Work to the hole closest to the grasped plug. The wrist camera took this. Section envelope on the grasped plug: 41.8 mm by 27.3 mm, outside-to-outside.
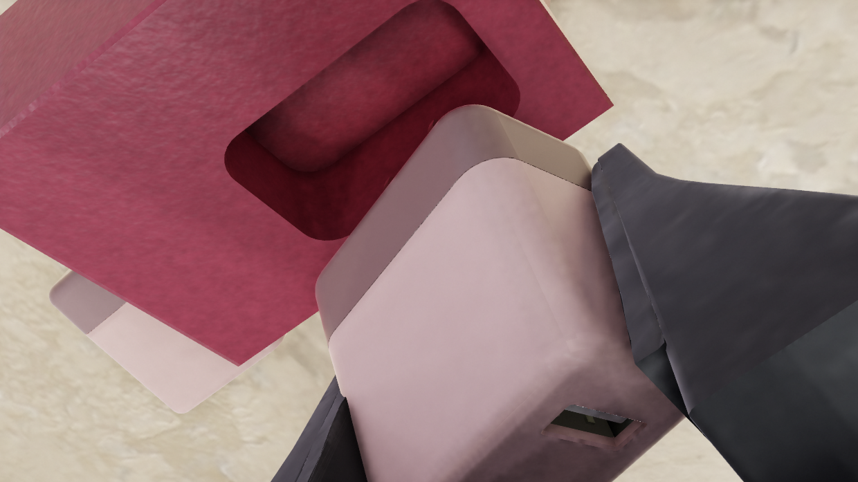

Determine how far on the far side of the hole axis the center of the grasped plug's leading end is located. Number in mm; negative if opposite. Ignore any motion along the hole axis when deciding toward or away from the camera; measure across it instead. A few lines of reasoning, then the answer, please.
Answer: Leading end at [418, 153], hole at [376, 130]
Gap along the axis ≈ 7.8 mm
Pushed straight in, it lands at [406, 125]
Its miss has a component of 6.3 px away from the camera
Scale that way ≈ 4.63 px/mm
Offset = 6.3 / 4.63 = 1.4 mm
So: 1.4
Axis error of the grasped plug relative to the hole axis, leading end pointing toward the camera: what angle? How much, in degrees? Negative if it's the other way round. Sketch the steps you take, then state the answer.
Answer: If it were straight, the grasped plug would be seen about 42° from end-on
It's seen about 42° from end-on
Its back end leans 42 - 42 = 0°
So: 0
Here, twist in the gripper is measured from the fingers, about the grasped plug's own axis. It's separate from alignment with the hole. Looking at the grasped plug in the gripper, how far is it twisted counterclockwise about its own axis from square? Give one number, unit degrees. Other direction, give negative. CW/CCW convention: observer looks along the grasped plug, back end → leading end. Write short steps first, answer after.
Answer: Across its leading end, its midline runs from [394, 185] to [443, 121]
Square in the fingers, that would run from [386, 180] to [451, 126]
So it's rolled about 15° counterclockwise
So: 15
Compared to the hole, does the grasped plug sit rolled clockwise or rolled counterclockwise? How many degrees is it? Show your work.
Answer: Across its leading end, its midline runs from [394, 185] to [443, 121]
Matched to the hole, that would run from [383, 178] to [453, 128]
So it's rolled about 20° counterclockwise
So: counterclockwise, 20 deg
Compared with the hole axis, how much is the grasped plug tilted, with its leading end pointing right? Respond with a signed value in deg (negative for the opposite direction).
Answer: 1
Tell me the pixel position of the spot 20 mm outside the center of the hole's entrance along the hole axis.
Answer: [406, 209]
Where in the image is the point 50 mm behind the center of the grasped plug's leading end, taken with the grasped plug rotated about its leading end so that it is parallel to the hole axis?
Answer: [520, 396]
